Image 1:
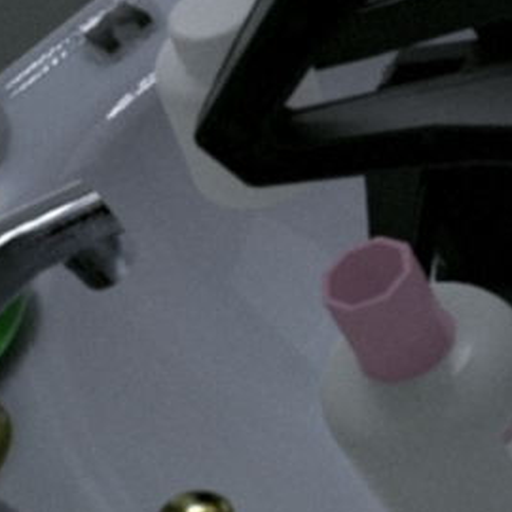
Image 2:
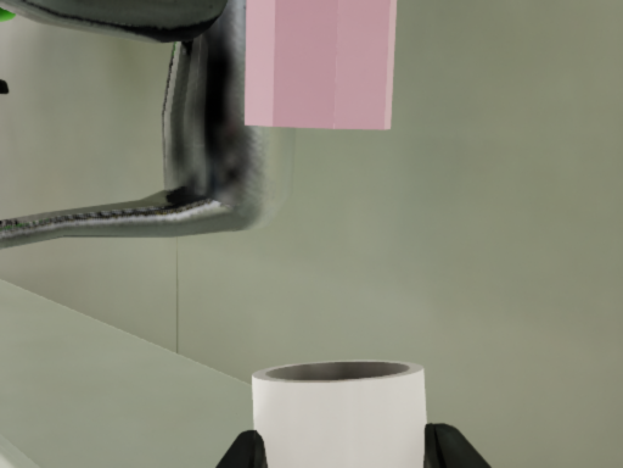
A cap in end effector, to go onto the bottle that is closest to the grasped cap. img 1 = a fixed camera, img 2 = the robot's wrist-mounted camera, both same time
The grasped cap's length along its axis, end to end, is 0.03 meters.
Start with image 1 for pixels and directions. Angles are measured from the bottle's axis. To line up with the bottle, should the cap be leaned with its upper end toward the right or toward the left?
Its upper end should be leaned toward the left.
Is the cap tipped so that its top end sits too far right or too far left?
right
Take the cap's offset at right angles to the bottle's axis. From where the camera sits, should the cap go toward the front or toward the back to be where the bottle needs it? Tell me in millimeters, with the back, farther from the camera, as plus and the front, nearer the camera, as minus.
+1.2 mm
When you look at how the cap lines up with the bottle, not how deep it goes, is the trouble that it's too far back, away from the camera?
No
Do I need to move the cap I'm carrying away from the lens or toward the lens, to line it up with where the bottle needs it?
I need to move it away from the lens.
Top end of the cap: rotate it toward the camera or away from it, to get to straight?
Away
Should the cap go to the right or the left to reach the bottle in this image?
The right
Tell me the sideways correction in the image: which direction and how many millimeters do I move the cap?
Right, 5.1 mm
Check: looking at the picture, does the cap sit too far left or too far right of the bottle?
Too far left
